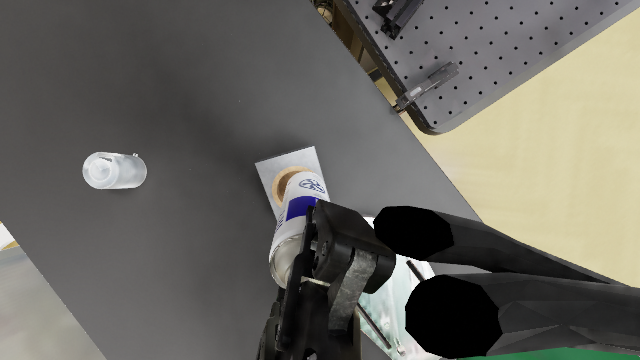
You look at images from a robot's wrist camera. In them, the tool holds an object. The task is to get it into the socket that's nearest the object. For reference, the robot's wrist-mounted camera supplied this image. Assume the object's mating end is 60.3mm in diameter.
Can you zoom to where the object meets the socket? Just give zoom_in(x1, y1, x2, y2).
zoom_in(270, 130, 370, 230)
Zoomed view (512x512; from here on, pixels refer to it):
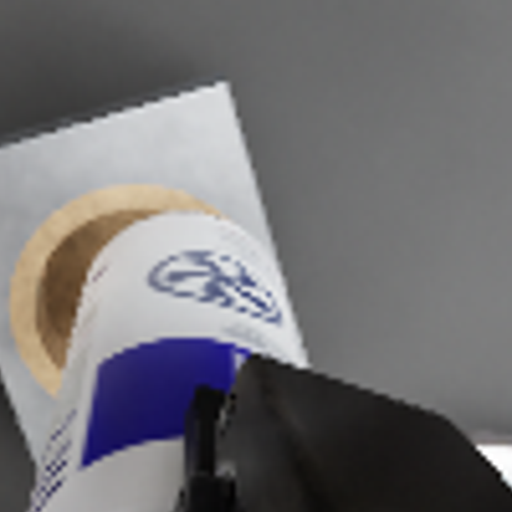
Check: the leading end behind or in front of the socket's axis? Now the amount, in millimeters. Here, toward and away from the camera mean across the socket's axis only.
In front, 4.8 mm
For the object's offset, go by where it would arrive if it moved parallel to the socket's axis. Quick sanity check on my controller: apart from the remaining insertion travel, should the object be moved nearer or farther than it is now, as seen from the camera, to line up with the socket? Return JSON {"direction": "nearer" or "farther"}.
{"direction": "farther"}
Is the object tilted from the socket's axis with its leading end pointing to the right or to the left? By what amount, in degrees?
Left, 1°
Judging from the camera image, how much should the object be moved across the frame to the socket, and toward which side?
13.1 mm toward the left
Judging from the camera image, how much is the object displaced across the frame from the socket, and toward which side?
13.1 mm toward the right
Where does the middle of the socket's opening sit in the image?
(140, 310)
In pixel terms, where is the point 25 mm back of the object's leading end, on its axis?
(184, 334)
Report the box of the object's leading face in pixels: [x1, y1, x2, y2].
[87, 210, 279, 389]
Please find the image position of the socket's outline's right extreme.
(244, 317)
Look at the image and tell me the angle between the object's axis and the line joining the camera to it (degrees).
21°
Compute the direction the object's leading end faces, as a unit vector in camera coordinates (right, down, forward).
[-0.07, -0.32, 0.95]
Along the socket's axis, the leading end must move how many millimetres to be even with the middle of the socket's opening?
Hard to tell at this size: probably 0 to 8 mm. A closer look would help.
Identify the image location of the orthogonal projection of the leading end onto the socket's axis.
(139, 314)
